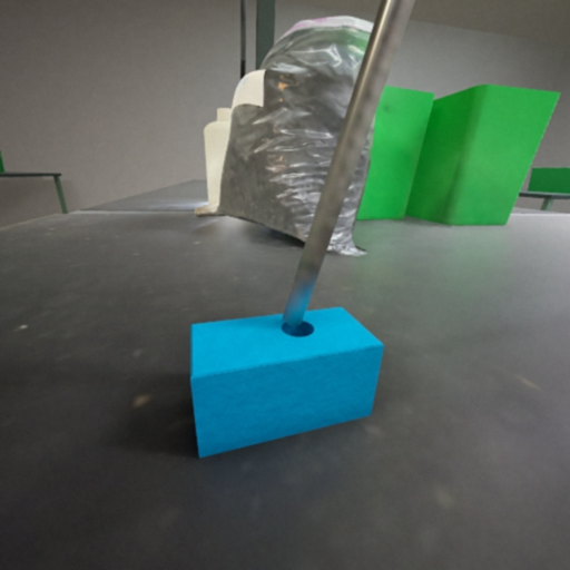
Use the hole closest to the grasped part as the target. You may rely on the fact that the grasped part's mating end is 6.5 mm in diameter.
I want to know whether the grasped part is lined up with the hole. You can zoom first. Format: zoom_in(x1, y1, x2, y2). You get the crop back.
zoom_in(190, 210, 330, 350)
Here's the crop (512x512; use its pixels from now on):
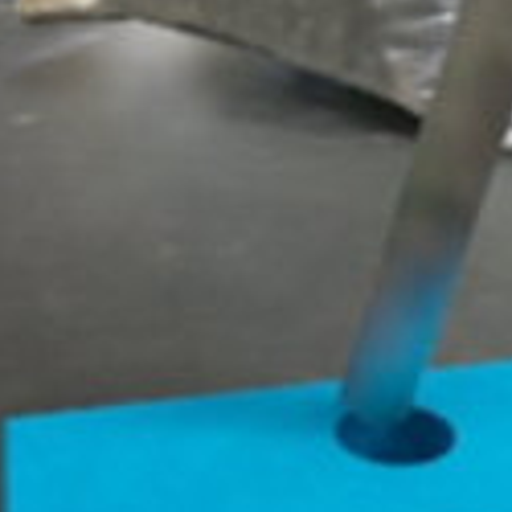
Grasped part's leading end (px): (372, 406)
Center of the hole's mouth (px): (395, 433)
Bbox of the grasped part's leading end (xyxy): [336, 385, 407, 429]
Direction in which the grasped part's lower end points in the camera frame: [-0.26, 0.86, 0.43]
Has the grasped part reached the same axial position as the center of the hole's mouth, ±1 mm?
Yes
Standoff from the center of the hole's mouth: 0.8 mm
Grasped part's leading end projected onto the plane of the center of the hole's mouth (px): (371, 414)
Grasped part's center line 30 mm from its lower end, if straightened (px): (387, 71)
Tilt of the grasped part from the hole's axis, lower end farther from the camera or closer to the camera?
Farther
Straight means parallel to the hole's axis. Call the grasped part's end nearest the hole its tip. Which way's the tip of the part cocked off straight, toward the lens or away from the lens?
Away
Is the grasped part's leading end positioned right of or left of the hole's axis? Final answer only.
Left
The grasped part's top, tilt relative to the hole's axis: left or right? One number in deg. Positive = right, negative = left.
13
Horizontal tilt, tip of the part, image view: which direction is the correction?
Right
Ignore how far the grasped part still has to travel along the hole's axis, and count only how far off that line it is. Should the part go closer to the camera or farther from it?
Closer
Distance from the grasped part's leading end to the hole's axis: 3.7 mm
